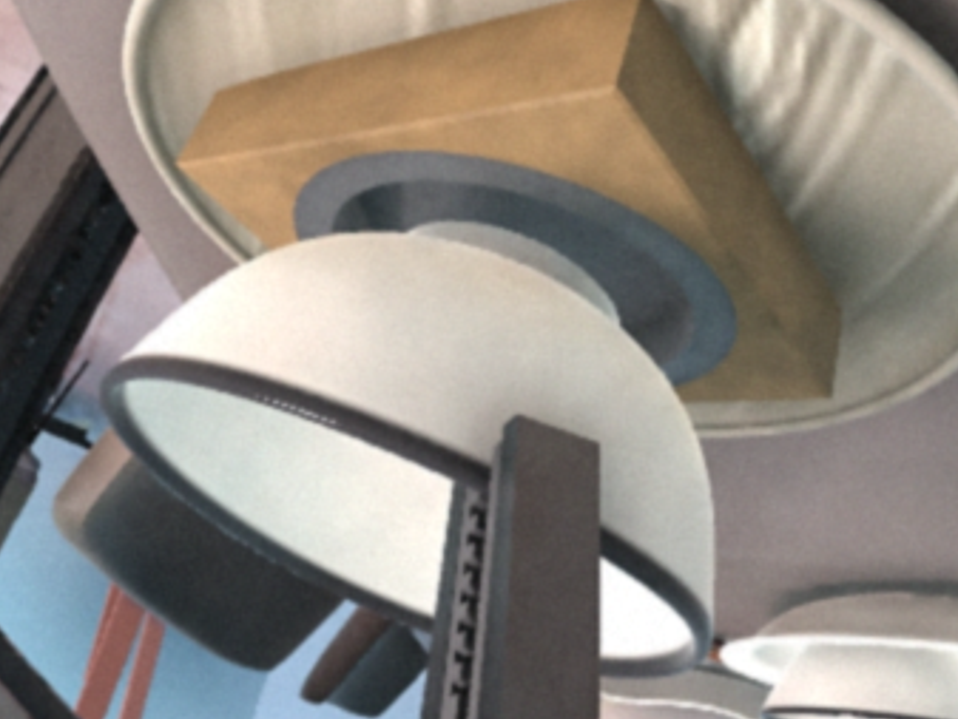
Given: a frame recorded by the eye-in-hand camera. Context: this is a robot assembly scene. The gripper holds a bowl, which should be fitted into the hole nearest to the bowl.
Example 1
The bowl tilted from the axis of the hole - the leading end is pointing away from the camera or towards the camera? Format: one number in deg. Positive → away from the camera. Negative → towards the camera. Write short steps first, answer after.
If it were straight, the bowl would be seen about 64° from end-on
It's seen about 61° from end-on
Its back end leans 64 - 61 = 3° towards the camera, so its leading end points away from the camera
Answer: 3

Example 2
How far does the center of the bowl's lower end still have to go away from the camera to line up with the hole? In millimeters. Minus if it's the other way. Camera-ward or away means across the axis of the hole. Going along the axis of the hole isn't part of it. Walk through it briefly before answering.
Leading end at (506, 295), hole at (507, 292)
Gap along the axis ≈ 5.9 mm
Pushed straight in, it lands at (514, 270)
Its miss has a component of 23.1 px towards the camera
Scale that way ≈ 2.16 px/mm
Offset = 23.1 / 2.16 = 10.7 mm
Answer: 10.7

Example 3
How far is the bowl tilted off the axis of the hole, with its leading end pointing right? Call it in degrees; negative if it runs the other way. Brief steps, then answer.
Leading end at (506, 295)
50 mm back along its center line: (406, 513)
If it were straight, that would be at (428, 525)
The difference has a component of 24.5 px left
At about 5.59 px/mm, that's 24.5 / 5.59 = 4.4 mm
Its back end leans asin(4.4 / 50) = 5° that way, so its leading end points right
Answer: 5
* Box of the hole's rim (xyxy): [331, 180, 693, 378]
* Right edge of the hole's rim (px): (686, 347)
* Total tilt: 6°
